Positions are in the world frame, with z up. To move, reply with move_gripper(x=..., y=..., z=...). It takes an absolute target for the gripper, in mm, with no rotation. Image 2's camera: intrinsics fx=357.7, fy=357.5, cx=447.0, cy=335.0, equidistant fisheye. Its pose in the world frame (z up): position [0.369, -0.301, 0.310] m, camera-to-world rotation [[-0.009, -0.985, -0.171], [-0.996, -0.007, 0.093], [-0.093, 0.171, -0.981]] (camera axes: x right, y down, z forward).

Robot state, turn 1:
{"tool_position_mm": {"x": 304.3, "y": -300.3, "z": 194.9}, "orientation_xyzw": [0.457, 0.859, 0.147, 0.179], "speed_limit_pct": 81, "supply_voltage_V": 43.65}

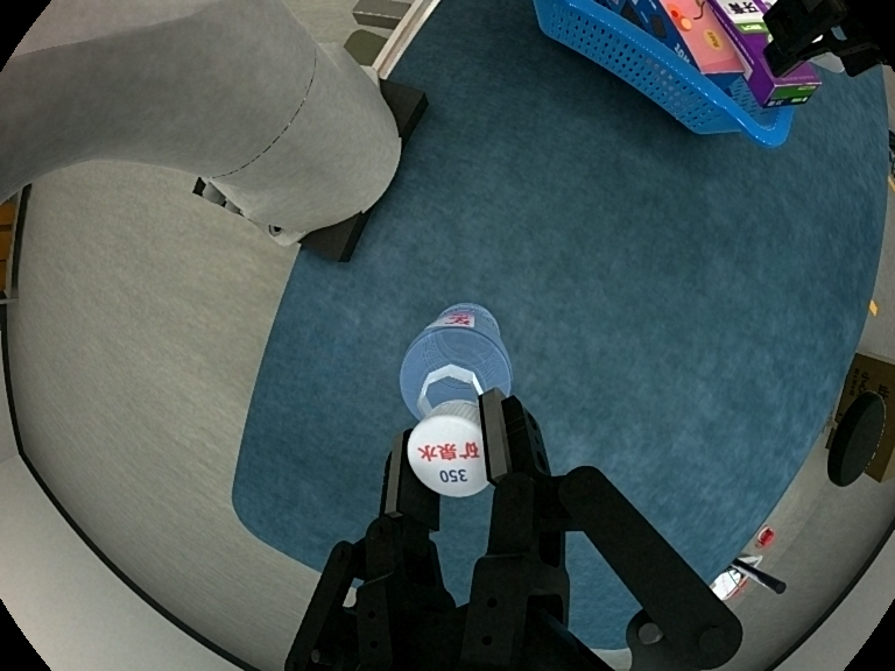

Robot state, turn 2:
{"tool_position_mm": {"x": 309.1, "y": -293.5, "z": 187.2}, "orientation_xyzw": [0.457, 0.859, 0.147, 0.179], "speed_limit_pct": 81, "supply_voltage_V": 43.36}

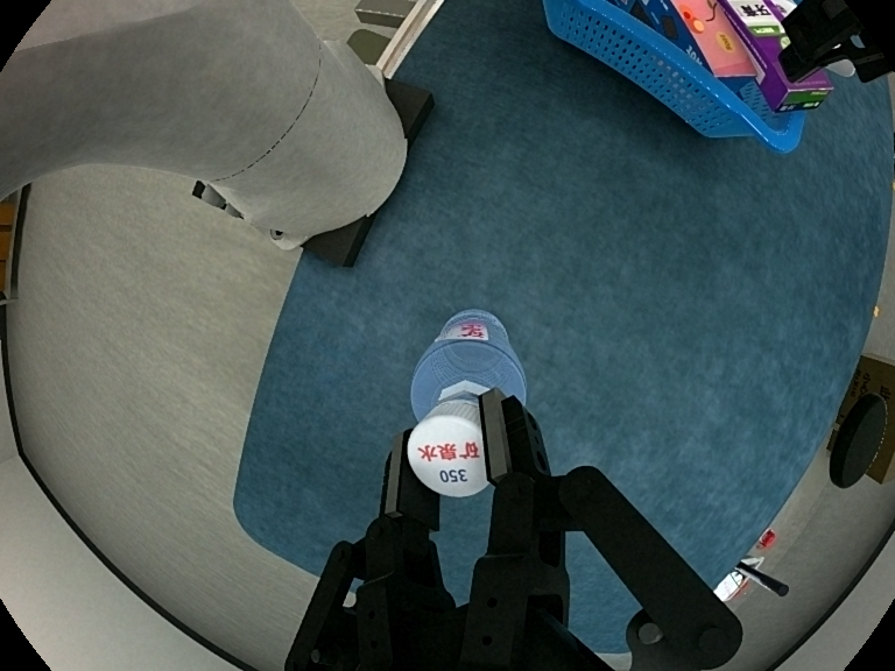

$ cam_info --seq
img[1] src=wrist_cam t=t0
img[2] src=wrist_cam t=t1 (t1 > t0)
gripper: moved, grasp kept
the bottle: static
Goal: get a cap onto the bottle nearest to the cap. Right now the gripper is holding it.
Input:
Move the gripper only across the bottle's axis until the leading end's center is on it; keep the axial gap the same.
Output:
move_gripper(x=313.6, y=-294.1, z=187.2)
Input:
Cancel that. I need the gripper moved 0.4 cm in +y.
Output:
move_gripper(x=309.1, y=-289.5, z=187.2)
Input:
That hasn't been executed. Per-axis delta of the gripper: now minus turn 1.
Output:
{"x": 4.8, "y": 6.8, "z": -7.7}
